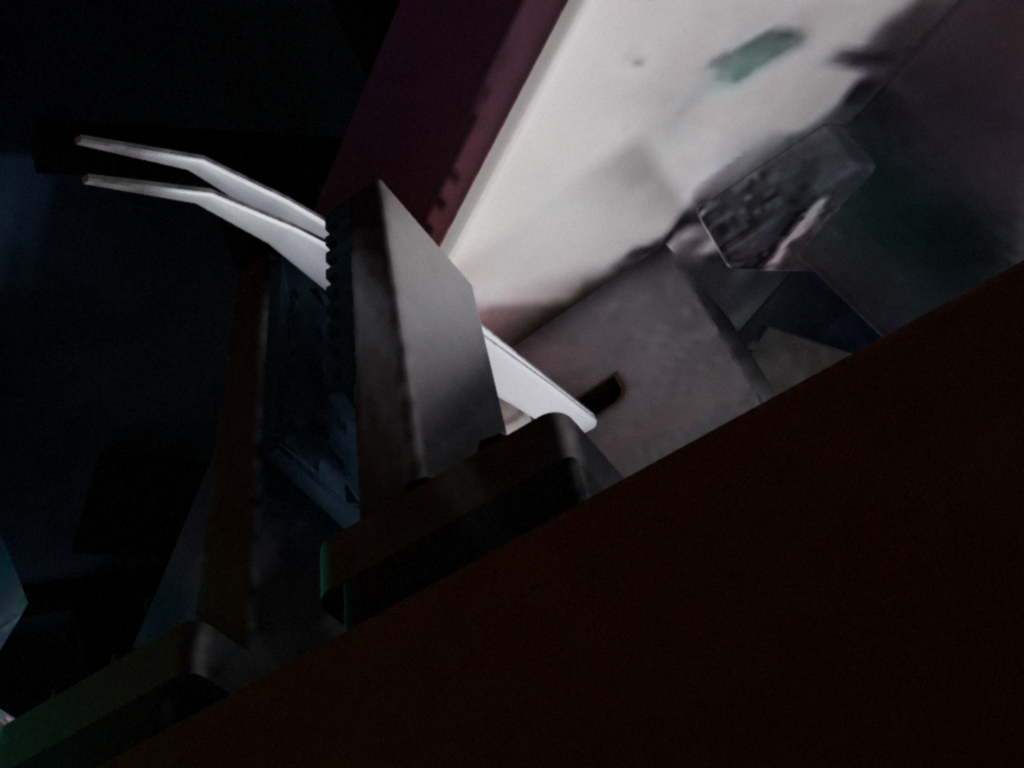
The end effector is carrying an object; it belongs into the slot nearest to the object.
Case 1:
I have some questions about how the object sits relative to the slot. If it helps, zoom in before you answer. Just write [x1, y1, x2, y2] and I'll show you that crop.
[460, 370, 660, 570]
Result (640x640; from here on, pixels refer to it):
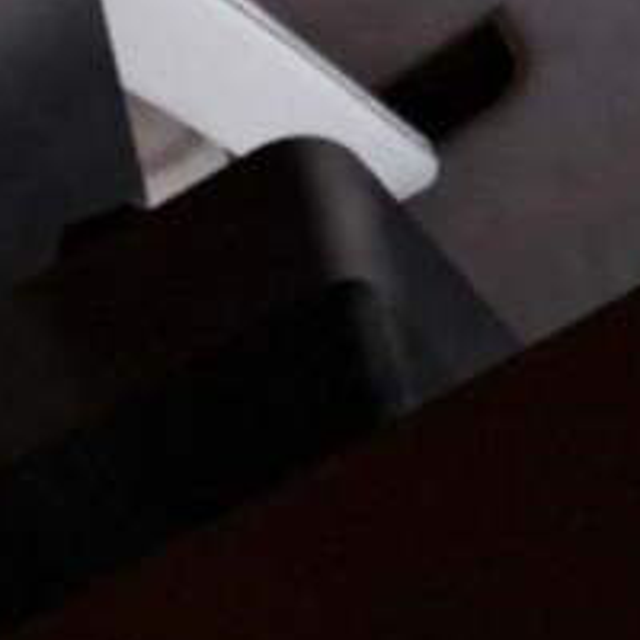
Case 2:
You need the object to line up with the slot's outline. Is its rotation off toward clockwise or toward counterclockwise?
It's off toward clockwise.
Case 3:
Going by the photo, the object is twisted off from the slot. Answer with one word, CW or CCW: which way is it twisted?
CW
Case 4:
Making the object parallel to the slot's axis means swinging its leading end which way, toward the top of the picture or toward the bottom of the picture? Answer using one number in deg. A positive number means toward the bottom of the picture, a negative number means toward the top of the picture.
1.3
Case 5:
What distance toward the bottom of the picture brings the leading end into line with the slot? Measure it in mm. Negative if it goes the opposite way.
-10.7
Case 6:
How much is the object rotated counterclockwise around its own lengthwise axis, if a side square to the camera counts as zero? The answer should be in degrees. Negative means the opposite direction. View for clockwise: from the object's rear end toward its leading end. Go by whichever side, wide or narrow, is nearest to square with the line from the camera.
-32.6
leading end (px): (393, 188)
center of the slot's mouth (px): (439, 95)
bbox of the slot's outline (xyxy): [354, 23, 513, 162]
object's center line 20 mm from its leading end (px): (268, 107)
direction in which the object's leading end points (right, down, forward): [0.44, 0.28, 0.85]
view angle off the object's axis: 27.2°
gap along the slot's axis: 12.8 mm
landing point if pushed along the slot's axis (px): (467, 238)
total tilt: 1.6°
